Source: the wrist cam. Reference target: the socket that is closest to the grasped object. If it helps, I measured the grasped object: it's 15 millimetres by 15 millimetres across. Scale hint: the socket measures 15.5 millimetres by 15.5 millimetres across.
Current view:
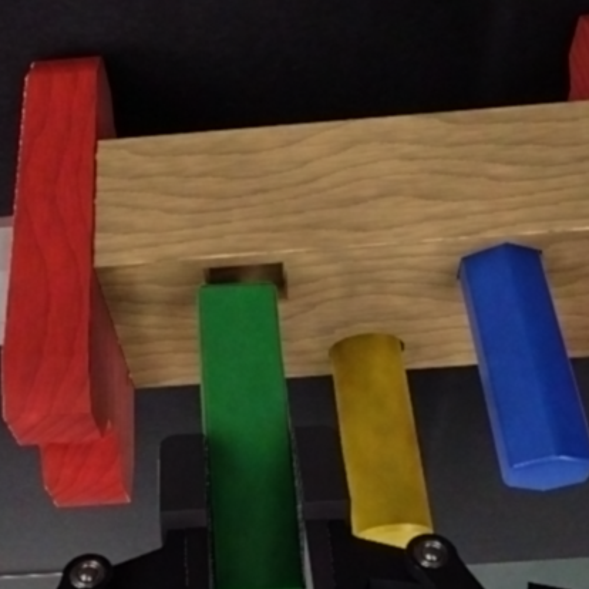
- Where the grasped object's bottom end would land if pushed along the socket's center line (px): [234, 280]
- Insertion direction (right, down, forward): [-0.03, -0.77, 0.64]
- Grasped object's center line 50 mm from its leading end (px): [256, 576]
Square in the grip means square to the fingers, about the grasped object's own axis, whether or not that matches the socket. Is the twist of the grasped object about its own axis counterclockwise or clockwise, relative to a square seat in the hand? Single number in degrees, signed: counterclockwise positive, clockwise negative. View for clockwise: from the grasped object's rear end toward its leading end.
-3
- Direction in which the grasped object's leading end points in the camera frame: [-0.05, -0.83, 0.55]
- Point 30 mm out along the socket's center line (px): [257, 433]
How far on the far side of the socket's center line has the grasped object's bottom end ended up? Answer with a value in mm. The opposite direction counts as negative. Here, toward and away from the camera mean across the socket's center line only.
-2.2
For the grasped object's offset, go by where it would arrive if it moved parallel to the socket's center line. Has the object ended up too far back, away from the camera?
No
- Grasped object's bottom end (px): [235, 296]
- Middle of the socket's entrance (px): [246, 285]
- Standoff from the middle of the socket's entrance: 3.5 mm
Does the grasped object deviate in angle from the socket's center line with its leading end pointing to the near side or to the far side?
Near side
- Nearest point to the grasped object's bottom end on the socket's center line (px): [247, 301]
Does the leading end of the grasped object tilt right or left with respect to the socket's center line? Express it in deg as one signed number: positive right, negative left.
-1
